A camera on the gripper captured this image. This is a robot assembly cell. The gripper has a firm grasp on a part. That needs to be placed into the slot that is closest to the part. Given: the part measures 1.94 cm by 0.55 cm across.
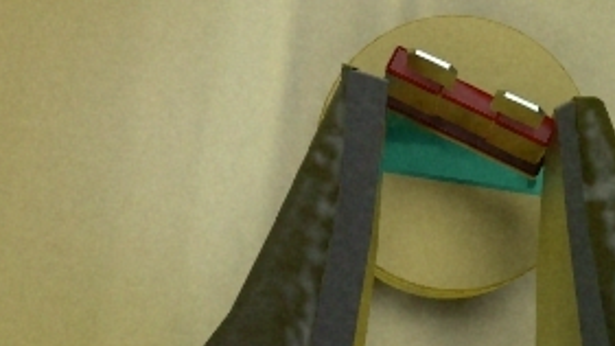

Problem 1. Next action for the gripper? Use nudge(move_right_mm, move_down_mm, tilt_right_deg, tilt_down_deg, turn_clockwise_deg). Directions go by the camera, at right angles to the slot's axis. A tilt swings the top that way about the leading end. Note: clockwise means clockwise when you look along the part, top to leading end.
nudge(0.5, 0.0, 0, 2, -17)
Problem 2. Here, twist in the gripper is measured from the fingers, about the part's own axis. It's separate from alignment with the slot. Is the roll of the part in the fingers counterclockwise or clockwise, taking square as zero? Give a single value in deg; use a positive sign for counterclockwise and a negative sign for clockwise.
-21.1
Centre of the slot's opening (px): (456, 150)
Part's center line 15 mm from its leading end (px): (474, 90)
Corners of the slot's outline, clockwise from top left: (377, 110), (542, 136), (535, 190), (368, 164)
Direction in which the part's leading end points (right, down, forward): [-0.10, 0.23, 0.97]
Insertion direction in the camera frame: [-0.10, 0.20, 0.98]
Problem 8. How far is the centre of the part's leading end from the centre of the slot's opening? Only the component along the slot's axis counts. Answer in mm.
Unclear when looking along the axis: roughly 17 to 36 mm. A side view would settle it.
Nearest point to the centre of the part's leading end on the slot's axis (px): (469, 120)
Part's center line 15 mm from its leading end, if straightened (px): (474, 94)
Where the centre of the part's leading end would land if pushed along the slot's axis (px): (452, 150)
